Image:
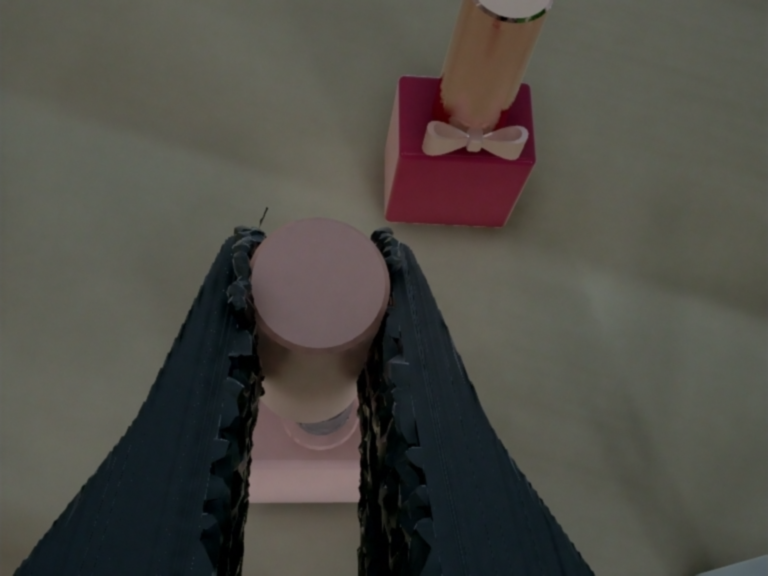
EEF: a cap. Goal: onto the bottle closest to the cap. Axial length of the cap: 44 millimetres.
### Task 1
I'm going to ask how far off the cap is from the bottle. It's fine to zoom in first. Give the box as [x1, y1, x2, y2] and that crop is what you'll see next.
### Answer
[210, 210, 520, 520]
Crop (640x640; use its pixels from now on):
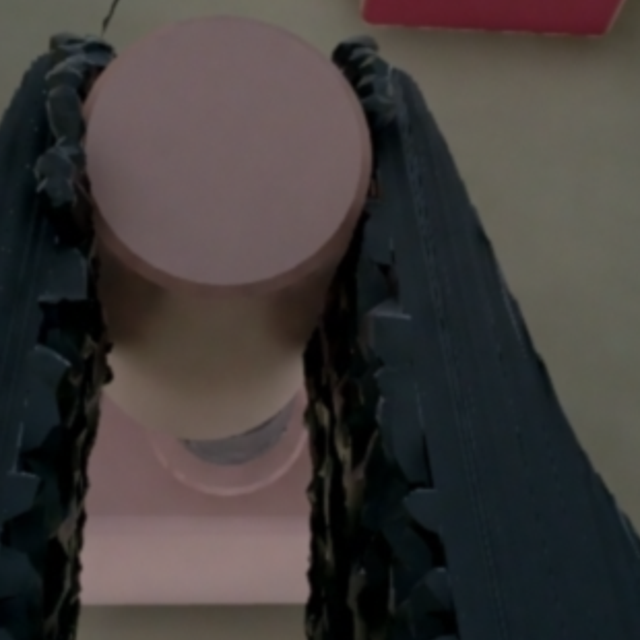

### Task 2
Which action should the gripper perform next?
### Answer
Swing the cap's top 6.3° away from the viewer, pivoting on its leading end. Shift the cap 3 mm to the right and 2 mm away from the viewer. Then guide it straight on.
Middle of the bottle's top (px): [232, 379]
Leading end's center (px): [202, 323]
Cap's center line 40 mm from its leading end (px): [221, 172]
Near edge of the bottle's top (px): [226, 439]
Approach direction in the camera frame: [-0.10, 0.39, 0.92]
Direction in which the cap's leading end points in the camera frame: [-0.11, 0.28, 0.95]
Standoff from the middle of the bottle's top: 20 mm
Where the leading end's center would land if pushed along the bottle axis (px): [196, 398]
